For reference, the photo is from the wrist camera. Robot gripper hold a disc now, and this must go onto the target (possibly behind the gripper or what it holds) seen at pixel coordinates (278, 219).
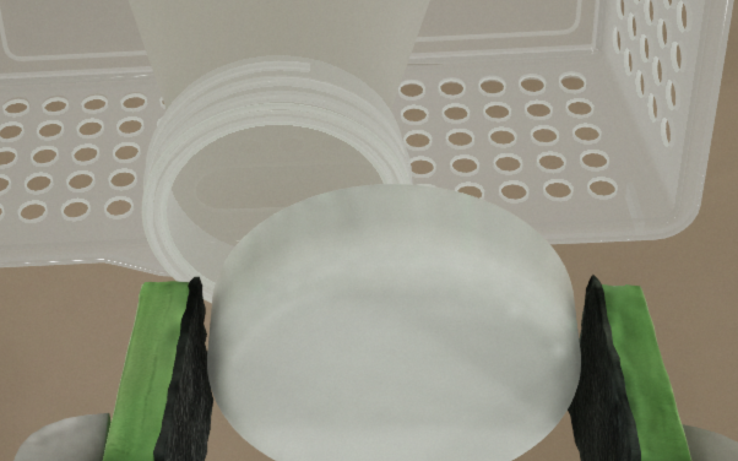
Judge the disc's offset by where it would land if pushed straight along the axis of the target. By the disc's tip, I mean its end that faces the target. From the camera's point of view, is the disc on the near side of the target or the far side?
The near side.
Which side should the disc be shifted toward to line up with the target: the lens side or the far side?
the far side
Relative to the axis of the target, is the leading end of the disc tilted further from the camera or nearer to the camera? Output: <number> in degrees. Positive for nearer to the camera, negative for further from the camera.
6.0
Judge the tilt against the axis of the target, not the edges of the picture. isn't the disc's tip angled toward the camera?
yes
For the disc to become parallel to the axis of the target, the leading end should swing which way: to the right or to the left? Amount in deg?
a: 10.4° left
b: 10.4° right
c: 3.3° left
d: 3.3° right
c
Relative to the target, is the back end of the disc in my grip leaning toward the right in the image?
No
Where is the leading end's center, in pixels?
(392, 309)
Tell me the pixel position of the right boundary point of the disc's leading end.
(572, 309)
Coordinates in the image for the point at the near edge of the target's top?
(269, 105)
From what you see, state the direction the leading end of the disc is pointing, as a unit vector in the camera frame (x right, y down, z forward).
[0.01, -0.66, 0.75]
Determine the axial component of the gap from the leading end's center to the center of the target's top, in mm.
28.6 mm
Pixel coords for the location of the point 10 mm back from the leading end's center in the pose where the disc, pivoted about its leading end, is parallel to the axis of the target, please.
(397, 358)
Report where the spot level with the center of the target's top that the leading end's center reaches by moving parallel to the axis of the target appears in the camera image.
(381, 189)
